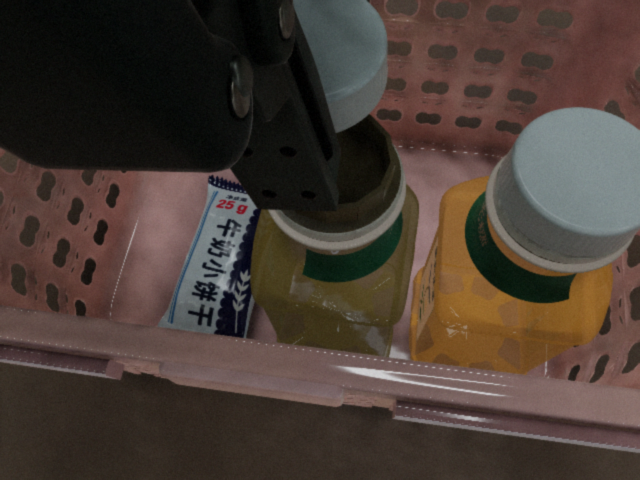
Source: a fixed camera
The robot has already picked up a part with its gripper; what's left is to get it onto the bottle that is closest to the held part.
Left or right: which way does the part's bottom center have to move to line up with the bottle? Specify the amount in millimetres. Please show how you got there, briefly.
Bottom at (311, 75), bottle at (333, 155)
Gap along the axis ≈ 14.5 mm
Pushed straight on, it lands at (313, 109)
Its miss has a component of 16.9 px left
Scale that way ≈ 3.64 px/mm
Offset = 16.9 / 3.64 = 4.6 mm
Answer: 4.6 mm right
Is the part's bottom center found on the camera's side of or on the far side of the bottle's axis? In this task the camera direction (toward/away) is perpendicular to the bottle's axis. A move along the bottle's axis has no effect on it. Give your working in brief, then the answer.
Bottom at (311, 75), bottle at (333, 155)
Gap along the axis ≈ 14.5 mm
Pushed straight on, it lands at (313, 109)
Its miss has a component of 46.6 px away from the camera
Scale that way ≈ 3.05 px/mm
Offset = 46.6 / 3.05 = 15.3 mm
Answer: Far side
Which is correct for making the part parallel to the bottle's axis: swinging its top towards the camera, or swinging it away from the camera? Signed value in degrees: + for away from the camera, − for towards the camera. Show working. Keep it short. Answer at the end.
Bottom at (311, 75)
10 mm back along its center line: (308, 46)
If it were straight, that would be at (308, 47)
The difference has a component of 0.6 px away from the camera
At about 3.23 px/mm, that's 0.6 / 3.23 = 0.2 mm
Its top leans asin(0.2 / 10) = 1° that way, so its bottom points towards the camera
Answer: -1
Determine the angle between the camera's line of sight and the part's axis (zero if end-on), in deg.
41
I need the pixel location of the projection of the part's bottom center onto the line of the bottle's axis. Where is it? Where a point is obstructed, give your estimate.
(332, 123)
